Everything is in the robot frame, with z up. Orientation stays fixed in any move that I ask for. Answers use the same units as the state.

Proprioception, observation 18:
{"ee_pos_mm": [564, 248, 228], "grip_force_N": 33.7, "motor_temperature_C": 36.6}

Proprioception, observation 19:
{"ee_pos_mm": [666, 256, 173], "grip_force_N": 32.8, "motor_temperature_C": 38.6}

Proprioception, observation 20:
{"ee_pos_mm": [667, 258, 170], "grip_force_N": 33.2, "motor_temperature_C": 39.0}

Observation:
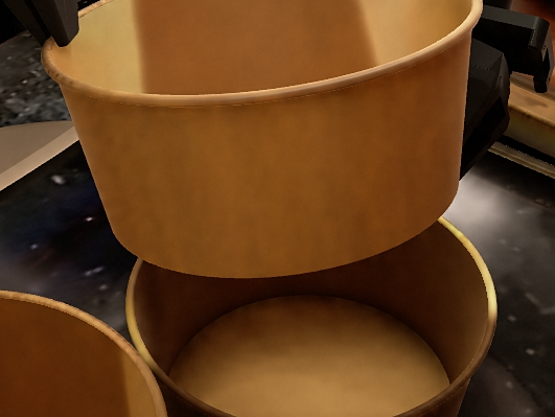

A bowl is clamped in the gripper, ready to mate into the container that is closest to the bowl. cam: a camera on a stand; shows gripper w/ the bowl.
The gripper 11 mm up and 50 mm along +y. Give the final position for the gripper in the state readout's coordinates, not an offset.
[667, 308, 181]
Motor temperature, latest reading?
39.0 C
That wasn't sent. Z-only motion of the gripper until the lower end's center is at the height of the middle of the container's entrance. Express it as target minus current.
[0, 0, -61]
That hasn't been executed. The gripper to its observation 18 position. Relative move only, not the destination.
[-103, -10, 58]
